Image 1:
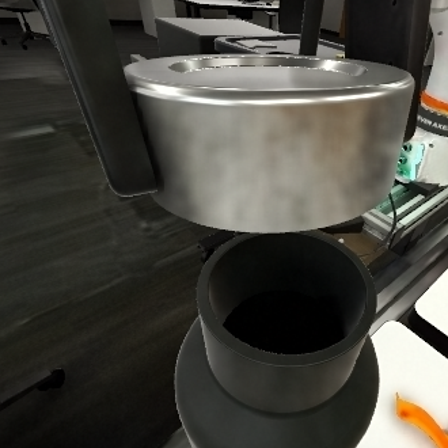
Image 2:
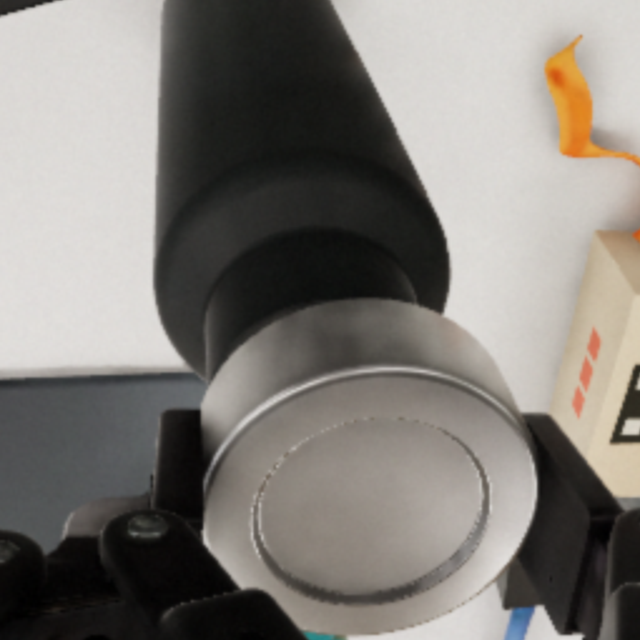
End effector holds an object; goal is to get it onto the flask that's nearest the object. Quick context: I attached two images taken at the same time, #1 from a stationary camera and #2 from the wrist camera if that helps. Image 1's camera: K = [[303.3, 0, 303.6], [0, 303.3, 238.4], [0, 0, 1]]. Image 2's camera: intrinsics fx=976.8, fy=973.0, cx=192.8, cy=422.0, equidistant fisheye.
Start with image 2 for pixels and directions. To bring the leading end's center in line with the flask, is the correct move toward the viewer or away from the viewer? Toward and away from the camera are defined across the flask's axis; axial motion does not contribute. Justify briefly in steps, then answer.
Image 2: leading end at (355, 439), flask at (326, 398)
Image 1: leading end at (274, 168), flask at (289, 281)
Let g be the gap along the axis, d the offset away from image 2's camera, and s the offset to the right in image 2
s ≈ 3.9 mm
In image 2 it looks 8.0 mm out along the axis: 0.65 g + 0.76 d - 0.01 s = 8.0
In image 1 it looks 26.4 mm out along the axis: 0.66 g - 0.5 d + 0.56 s = 26.4
Solving: g = 27.1 mm, d = -12.6 mm
=> Away
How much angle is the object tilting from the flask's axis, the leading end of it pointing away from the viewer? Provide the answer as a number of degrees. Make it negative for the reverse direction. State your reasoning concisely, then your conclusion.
If it were straight, the object would be seen about 43° from end-on
It's seen about 36° from end-on
Its rear end leans 43 - 36 = 7° toward the viewer, so its leading end points away from the viewer
=> 7
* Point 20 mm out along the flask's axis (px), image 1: (295, 223)
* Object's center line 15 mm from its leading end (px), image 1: (272, 102)
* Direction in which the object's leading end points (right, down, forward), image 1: [-0.03, 0.82, 0.58]
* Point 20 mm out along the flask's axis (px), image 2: (338, 465)
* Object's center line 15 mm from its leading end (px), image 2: (367, 492)
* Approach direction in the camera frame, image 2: [-0.02, -0.65, 0.76]
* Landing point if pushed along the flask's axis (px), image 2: (335, 347)
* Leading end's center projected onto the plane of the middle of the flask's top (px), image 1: (270, 250)
